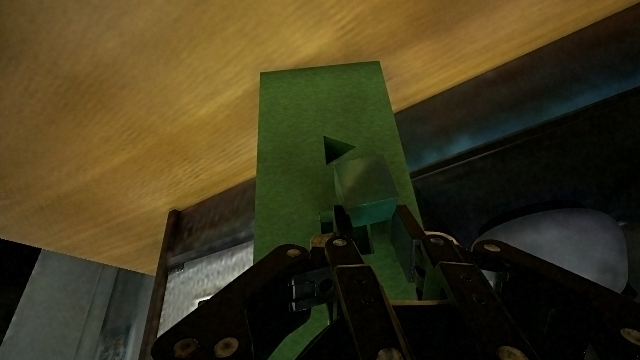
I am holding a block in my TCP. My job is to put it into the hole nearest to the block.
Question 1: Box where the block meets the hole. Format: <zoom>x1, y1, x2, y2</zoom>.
<zoom>290, 160, 450, 320</zoom>
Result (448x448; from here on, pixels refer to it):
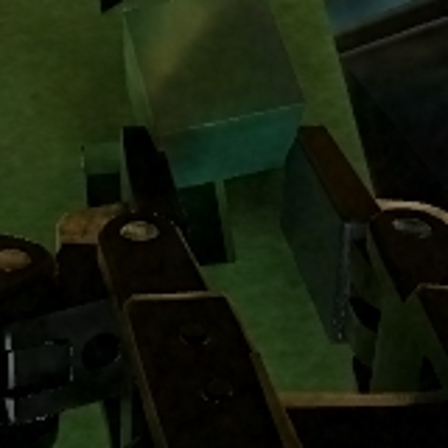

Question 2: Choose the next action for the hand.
Turn the block 8° clockwise, as seen from its back end. Shift the block 8 mm left and 13 mm towards the camera. Then push it straight in.

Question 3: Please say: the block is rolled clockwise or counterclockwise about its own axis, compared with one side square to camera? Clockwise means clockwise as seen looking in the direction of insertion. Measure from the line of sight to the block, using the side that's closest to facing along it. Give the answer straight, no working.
counterclockwise

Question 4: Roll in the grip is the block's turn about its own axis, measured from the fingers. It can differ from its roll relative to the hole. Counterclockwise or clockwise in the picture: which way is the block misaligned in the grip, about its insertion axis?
counterclockwise

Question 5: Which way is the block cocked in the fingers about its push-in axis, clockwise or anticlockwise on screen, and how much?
anticlockwise, 11°

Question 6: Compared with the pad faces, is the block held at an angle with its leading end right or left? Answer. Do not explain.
right

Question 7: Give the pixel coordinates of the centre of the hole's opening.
(155, 201)

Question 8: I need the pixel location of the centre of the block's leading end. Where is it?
(203, 121)

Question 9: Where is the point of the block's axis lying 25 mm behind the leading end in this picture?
(211, 55)

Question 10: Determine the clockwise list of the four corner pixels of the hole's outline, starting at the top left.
(80, 145), (215, 132), (237, 262), (91, 276)

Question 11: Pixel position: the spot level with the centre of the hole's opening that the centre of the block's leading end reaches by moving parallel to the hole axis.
(200, 146)
